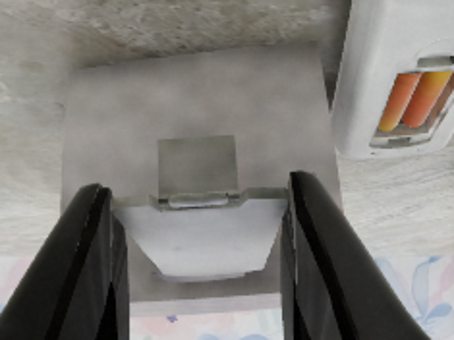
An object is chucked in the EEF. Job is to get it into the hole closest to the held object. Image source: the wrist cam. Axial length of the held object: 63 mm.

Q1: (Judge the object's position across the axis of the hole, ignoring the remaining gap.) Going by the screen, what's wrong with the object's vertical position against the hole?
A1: It's low

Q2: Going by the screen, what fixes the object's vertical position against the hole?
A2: Bring it higher

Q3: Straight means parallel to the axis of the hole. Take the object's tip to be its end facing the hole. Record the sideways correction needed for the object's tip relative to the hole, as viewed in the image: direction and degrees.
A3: Right, 6°

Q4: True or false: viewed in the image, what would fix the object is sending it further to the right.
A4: False

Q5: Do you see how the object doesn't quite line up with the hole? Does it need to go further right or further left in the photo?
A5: It needs to go further left.

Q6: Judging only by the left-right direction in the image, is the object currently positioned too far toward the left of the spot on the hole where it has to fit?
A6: No
